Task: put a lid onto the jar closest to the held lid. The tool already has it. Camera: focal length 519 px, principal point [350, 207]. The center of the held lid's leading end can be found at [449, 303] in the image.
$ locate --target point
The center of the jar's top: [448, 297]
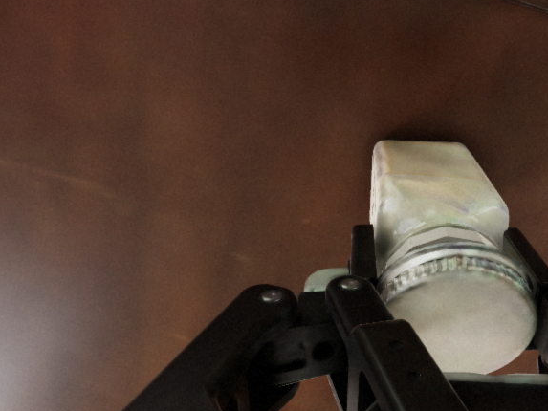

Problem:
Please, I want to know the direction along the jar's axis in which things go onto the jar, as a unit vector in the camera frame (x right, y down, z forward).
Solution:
[0.02, -0.37, 0.93]
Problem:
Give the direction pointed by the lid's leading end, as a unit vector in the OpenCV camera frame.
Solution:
[0.02, -0.57, 0.82]
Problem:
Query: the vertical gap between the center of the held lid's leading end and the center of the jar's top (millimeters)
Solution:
5.7 mm
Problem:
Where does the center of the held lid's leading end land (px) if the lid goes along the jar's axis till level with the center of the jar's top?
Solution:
[446, 292]
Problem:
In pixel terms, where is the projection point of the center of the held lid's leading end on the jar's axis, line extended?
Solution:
[451, 308]
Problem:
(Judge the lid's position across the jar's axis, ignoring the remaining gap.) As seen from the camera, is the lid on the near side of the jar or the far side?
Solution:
near
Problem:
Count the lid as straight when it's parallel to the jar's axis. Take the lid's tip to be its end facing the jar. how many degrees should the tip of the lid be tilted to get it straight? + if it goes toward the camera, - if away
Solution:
-12°
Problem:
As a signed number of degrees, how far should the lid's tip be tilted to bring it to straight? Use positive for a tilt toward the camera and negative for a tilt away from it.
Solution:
-12°
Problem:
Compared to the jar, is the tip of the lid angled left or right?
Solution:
Right.
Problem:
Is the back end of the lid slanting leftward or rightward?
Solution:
It slants leftward.
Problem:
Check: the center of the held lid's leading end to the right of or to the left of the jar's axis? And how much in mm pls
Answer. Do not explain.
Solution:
Left, 0.2 mm
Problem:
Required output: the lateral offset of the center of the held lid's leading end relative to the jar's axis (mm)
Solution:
1.8 mm
